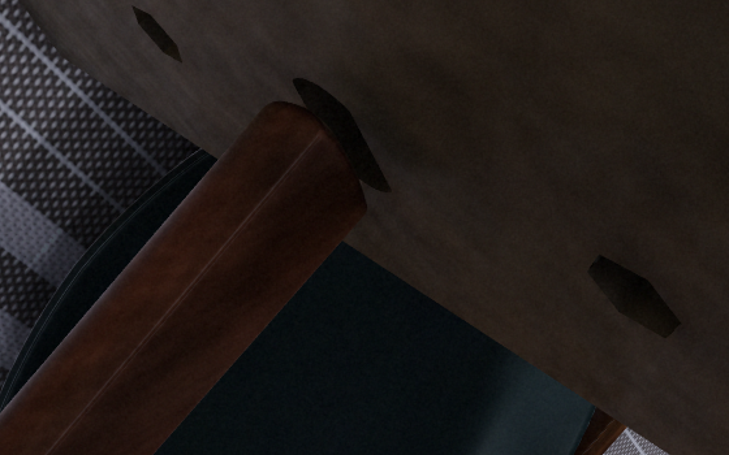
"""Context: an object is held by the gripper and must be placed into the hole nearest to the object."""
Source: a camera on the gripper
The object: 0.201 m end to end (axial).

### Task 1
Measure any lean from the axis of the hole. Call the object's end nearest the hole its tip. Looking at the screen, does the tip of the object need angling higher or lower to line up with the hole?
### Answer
Lower
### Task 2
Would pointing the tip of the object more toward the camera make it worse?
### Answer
No
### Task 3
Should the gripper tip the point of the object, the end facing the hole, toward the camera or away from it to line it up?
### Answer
Toward the camera
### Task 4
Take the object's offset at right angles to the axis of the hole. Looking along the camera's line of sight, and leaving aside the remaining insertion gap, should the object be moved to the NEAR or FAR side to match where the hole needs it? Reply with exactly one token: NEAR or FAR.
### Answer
FAR
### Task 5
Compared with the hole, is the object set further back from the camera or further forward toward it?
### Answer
Further forward
